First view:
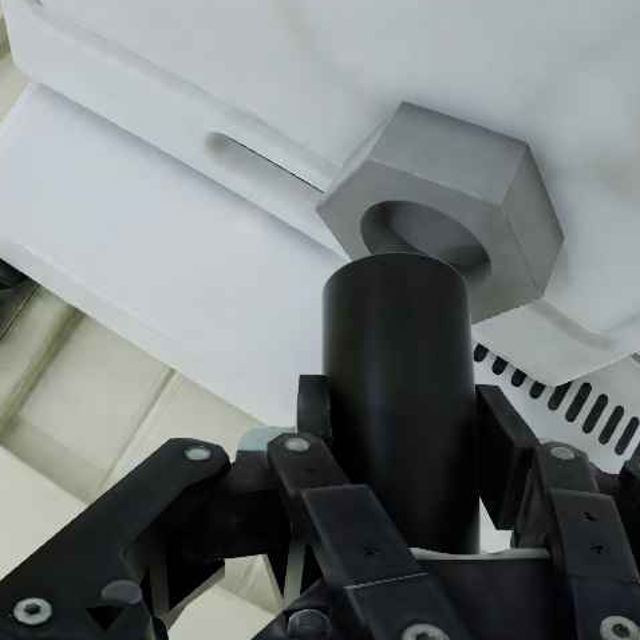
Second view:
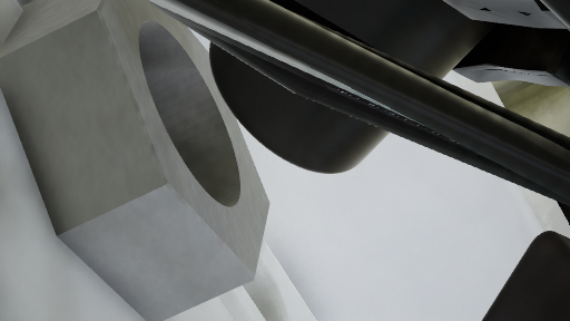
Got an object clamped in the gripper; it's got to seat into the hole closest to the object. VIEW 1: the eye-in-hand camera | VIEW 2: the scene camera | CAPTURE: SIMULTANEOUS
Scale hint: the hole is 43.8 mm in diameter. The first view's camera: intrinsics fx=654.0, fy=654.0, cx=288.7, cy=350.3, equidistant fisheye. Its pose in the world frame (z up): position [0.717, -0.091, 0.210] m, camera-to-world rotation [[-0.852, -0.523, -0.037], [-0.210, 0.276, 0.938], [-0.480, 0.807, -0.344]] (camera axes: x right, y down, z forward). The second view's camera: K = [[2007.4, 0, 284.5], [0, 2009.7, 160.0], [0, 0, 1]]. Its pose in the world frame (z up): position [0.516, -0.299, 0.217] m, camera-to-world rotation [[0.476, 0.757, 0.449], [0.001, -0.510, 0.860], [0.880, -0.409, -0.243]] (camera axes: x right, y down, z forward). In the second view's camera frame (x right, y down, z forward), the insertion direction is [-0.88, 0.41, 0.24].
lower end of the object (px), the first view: [394, 291]
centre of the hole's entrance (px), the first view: [424, 251]
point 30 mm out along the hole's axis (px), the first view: [383, 330]
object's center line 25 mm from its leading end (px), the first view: [397, 372]
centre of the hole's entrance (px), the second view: [190, 113]
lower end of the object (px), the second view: [285, 98]
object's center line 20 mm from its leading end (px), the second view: [343, 38]
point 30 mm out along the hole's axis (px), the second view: [315, 53]
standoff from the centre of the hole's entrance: 21 mm
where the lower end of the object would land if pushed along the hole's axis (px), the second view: [197, 139]
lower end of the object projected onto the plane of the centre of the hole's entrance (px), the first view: [423, 237]
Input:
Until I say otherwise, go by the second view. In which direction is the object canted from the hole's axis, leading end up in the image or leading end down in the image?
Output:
down
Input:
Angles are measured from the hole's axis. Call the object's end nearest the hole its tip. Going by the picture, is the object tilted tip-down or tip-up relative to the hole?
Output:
tip-down
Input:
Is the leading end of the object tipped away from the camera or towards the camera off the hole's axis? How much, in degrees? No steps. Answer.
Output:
20° away
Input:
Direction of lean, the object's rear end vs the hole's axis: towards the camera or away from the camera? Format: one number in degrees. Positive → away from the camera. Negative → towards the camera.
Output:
-20
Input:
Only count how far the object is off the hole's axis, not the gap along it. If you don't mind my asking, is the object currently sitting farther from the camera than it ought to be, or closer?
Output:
closer
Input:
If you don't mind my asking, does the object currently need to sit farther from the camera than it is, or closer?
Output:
farther
